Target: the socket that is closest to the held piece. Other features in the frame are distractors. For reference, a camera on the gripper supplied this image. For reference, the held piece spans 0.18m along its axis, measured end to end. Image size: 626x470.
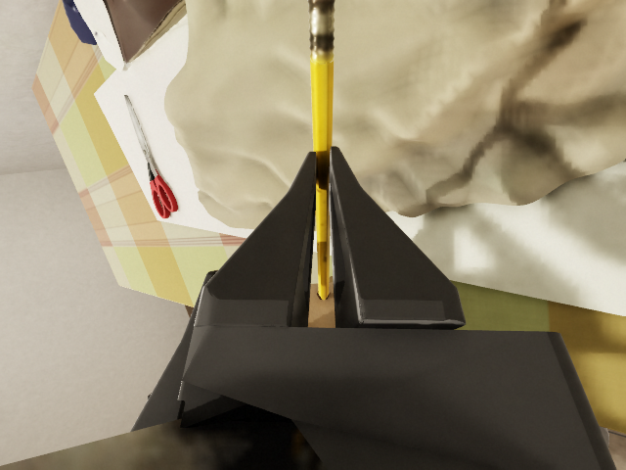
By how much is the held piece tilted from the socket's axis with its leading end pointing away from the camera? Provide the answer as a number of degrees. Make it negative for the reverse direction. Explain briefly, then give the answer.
Leading end at x=323, y=298
50 mm back along its center line: x=323, y=260
If it were straight, that would be at x=315, y=260
The difference has a component of 1.6 px towards the camera
At about 1.25 px/mm, that's 1.6 / 1.25 = 1.3 mm
Its rear end leans asin(1.3 / 50) = 1° that way, so its leading end points away from the camera
So: 1
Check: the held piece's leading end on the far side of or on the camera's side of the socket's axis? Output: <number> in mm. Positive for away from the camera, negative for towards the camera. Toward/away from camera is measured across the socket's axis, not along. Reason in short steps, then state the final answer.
Leading end at x=323, y=298, socket at x=323, y=293
Gap along the axis ≈ 0.9 mm
Pushed straight in, it lands at x=323, y=298
Its miss has a component of 5.2 px towards the camera
Scale that way ≈ 1.13 px/mm
Offset = 5.2 / 1.13 = 4.6 mm
So: -4.6
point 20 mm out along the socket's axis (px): x=320, y=280
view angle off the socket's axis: 30°
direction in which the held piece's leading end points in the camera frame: [0.04, 0.66, 0.75]
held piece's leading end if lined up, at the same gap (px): x=323, y=293
